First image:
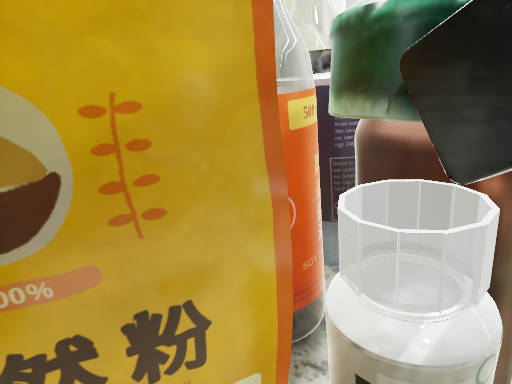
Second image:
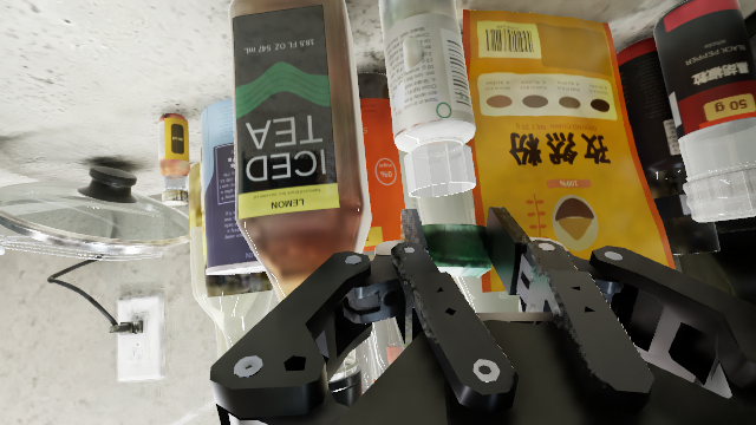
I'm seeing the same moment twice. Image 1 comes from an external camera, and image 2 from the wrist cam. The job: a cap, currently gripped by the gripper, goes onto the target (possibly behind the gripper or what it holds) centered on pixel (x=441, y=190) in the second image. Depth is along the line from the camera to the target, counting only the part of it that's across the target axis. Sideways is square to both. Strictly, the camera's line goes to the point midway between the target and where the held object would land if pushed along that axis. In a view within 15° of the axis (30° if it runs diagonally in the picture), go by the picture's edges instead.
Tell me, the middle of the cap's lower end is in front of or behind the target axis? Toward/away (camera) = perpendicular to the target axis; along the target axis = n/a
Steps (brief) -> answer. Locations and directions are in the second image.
The second image: leading end at (447, 228), target at (441, 190)
The first image: leading end at (423, 117), target at (411, 201)
Let g be the gap along the axis, d the offset away from the second image's camera, and s the offset to the right in the second image
s ≈ 0.3 mm
In the second image it looks 18.6 mm out along the axis: 0.98 g + 0.19 d = 18.6
In the first image it looks 1.4 mm across the axis (right is positive): -0.94 d - 0.35 s = 1.4
Solving: g = 19.3 mm, d = -1.6 mm
So: In front
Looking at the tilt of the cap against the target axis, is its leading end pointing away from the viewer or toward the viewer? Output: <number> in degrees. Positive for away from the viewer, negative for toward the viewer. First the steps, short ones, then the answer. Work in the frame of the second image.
If it were straight, the cap would be seen about 85° from end-on
It's seen about 83° from end-on
Its rear end leans 85 - 83 = 2° toward the viewer, so its leading end points away from the viewer
So: 2
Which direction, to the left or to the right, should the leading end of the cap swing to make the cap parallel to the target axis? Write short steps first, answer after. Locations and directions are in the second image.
Leading end at (447, 228)
20 mm back along its center line: (447, 270)
If it were straight, that would be at (452, 269)
The difference has a component of 5.0 px to the left
At about 2.14 px/mm, that's 5.0 / 2.14 = 2.3 mm
Its rear end leans asin(2.3 / 20) = 7° that way, so its leading end points to the right
So: Left
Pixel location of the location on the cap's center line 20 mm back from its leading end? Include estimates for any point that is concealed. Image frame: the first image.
(435, 13)
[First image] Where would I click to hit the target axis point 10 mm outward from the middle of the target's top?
(413, 159)
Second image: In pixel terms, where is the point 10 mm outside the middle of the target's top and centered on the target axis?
(444, 210)
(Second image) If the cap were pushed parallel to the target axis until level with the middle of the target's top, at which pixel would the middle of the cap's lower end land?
(442, 189)
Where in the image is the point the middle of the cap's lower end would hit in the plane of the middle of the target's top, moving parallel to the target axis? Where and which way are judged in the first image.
(418, 203)
